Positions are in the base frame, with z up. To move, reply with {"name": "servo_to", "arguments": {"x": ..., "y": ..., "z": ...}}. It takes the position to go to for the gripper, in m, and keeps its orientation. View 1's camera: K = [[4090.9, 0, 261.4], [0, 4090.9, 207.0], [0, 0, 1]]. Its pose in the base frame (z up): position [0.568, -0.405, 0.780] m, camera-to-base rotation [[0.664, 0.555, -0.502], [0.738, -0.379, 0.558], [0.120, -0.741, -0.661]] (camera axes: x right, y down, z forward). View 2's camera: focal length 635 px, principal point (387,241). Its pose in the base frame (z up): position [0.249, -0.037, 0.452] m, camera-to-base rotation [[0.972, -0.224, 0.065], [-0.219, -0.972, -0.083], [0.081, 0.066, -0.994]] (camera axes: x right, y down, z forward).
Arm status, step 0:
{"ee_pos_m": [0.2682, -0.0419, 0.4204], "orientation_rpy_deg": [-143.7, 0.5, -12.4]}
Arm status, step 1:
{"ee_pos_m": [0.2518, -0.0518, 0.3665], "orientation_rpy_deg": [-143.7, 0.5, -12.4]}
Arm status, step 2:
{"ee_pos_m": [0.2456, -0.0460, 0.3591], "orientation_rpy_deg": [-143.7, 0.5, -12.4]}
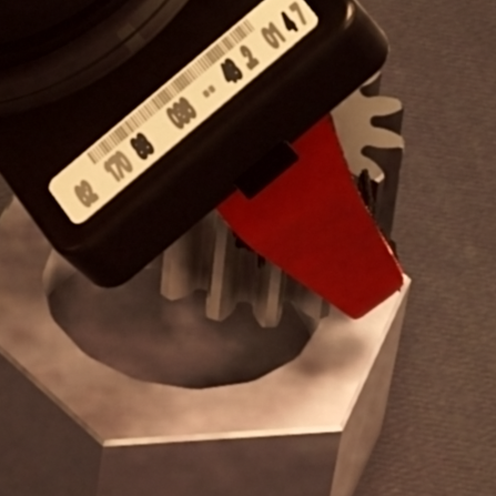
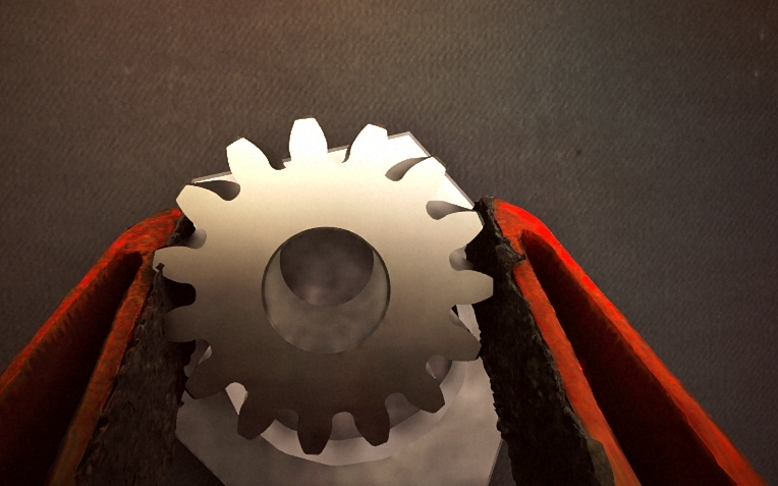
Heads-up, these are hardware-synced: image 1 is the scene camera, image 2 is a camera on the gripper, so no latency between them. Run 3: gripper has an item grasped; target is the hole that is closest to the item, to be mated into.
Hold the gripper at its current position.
{"name": "servo_to", "arguments": {"x": 0.2456, "y": -0.0460, "z": 0.3591}}
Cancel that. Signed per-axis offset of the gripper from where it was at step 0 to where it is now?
[-0.0226, -0.0041, -0.0613]
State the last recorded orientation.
[-143.7, 0.5, -12.4]
